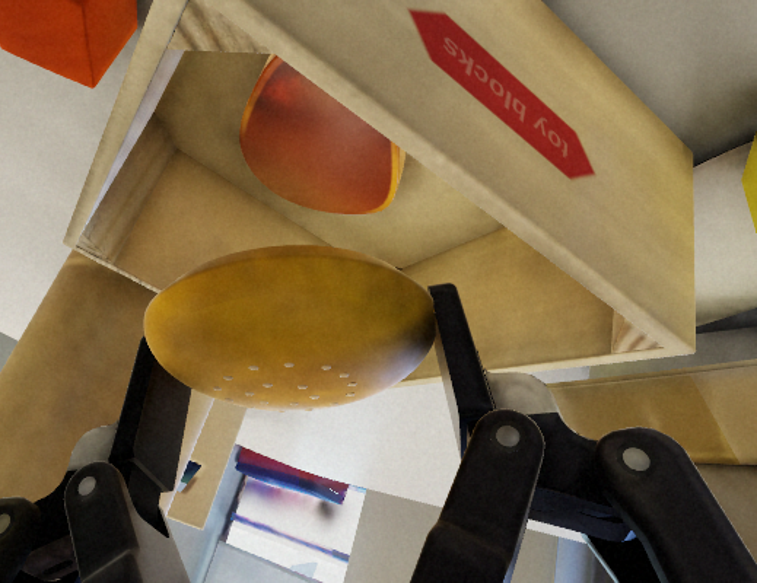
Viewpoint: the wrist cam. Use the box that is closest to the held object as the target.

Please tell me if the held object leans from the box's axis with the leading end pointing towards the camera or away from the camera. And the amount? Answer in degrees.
8° away
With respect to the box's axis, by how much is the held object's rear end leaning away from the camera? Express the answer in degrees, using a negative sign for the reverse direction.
-8
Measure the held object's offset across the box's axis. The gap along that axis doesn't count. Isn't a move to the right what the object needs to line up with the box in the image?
Yes
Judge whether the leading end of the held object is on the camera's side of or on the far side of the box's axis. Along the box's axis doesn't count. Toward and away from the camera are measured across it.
camera's side
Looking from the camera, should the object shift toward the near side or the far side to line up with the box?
Far side
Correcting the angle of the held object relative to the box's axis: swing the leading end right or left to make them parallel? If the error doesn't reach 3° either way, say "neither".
right
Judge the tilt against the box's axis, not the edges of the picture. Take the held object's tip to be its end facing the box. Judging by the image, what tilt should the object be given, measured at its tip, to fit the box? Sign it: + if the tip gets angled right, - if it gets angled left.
20°
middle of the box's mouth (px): [308, 286]
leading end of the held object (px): [290, 317]
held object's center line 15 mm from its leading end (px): [293, 370]
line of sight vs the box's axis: 64°
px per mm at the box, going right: 3.5
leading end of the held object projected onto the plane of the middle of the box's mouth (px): [306, 274]
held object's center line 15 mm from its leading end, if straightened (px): [272, 369]
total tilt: 21°
